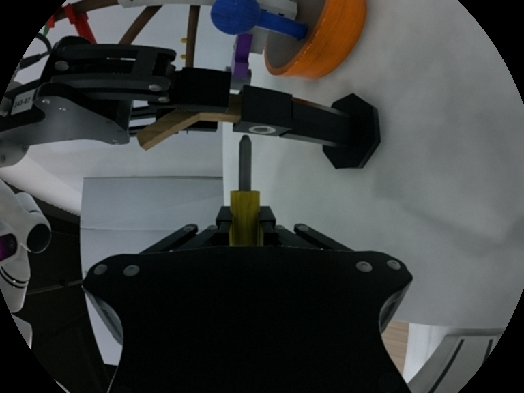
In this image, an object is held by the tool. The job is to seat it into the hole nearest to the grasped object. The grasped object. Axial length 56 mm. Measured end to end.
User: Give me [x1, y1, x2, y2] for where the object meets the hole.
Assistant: [190, 100, 290, 200]
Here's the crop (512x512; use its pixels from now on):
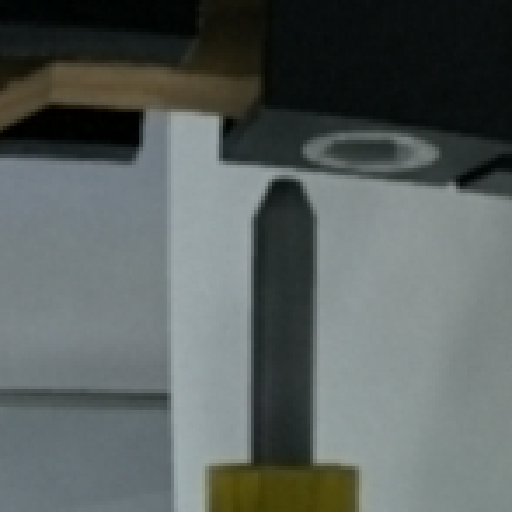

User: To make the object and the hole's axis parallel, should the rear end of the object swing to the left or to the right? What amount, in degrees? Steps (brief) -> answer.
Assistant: Leading end at [285, 179]
30 mm back along its center line: [281, 484]
If it were straight, that would be at [275, 484]
The difference has a component of 5.6 px to the right
At about 10.25 px/mm, that's 5.6 / 10.25 = 0.5 mm
Its rear end leans asin(0.5 / 30) = 1° that way, so its leading end points to the left
=> 1° left

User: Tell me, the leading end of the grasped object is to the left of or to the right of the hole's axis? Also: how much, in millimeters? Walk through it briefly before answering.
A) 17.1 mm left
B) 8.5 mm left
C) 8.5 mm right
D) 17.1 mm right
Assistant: Leading end at [285, 179], hole at [370, 152]
Gap along the axis ≈ 4.1 mm
Pushed straight in, it lands at [287, 139]
Its miss has a component of 83.9 px to the left
Scale that way ≈ 9.88 px/mm
Offset = 83.9 / 9.88 = 8.5 mm
=> B

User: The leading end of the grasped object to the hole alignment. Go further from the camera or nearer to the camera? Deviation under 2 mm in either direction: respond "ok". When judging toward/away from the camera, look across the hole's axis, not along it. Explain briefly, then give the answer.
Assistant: Leading end at [285, 179], hole at [370, 152]
Gap along the axis ≈ 4.1 mm
Pushed straight in, it lands at [287, 139]
Its miss has a component of 10.3 px nearer to the camera
Scale that way ≈ 2.84 px/mm
Offset = 10.3 / 2.84 = 3.6 mm
=> further

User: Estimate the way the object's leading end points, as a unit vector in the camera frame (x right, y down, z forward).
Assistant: [0.01, -1.00, -0.08]

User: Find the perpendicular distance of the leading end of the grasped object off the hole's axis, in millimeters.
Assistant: 9.2
